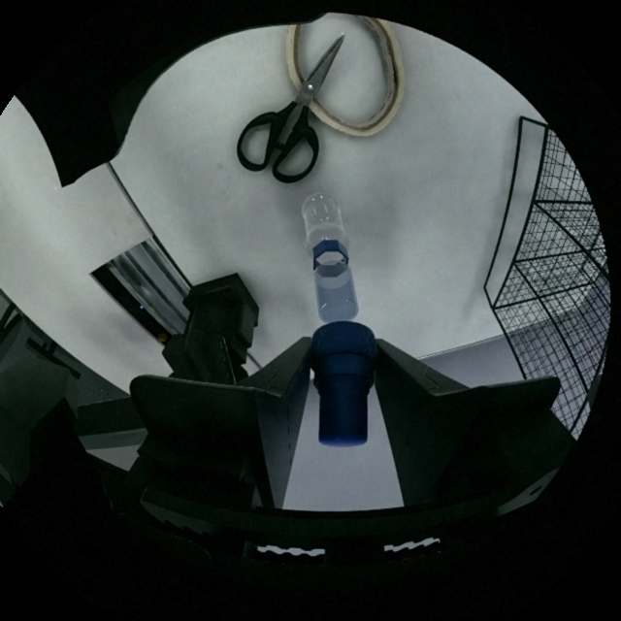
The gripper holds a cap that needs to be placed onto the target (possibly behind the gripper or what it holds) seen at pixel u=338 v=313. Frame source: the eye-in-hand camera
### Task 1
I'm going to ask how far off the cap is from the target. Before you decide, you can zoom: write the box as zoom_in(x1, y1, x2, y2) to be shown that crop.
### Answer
zoom_in(220, 220, 490, 490)
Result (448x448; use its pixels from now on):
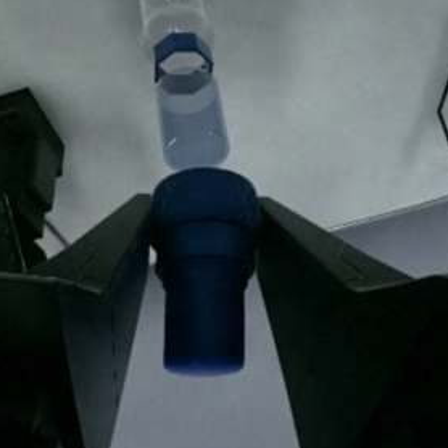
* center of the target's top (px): (196, 154)
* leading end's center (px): (204, 198)
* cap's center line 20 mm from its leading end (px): (205, 267)
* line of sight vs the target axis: 50°
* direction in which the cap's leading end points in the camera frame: [0.07, -0.76, 0.65]
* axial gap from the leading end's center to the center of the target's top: 19 mm
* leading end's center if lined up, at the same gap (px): (204, 207)
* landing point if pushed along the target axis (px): (196, 144)

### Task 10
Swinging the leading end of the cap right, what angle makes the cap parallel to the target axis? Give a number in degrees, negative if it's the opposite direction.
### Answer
-6

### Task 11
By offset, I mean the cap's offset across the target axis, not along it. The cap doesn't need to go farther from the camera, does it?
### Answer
Yes, it does.
